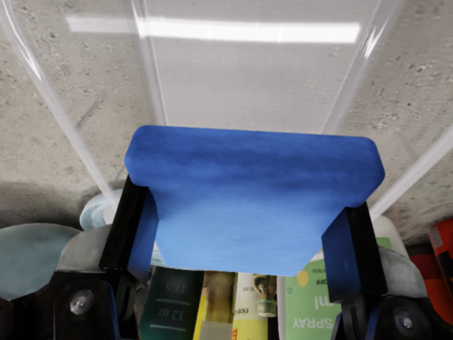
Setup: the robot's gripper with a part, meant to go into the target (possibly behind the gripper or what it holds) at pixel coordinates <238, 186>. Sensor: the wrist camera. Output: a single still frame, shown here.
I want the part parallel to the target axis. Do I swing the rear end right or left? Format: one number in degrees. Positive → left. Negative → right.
1
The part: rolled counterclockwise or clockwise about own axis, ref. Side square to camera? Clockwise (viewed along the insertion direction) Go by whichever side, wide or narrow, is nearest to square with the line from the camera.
Clockwise
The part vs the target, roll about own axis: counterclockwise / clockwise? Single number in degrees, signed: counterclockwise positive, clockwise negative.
-1
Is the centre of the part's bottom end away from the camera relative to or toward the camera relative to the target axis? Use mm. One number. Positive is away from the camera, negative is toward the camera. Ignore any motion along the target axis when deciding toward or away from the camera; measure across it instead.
6.2
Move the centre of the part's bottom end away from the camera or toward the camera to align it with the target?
Toward
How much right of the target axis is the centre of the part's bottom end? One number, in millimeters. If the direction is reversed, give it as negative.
0.5
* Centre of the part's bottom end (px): [238, 202]
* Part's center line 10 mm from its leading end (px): [237, 223]
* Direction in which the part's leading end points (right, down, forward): [0.08, -0.79, 0.61]
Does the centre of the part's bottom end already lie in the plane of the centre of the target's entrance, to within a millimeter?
No
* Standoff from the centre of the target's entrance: 3.8 mm
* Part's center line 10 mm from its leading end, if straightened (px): [236, 223]
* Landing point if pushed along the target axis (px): [239, 194]
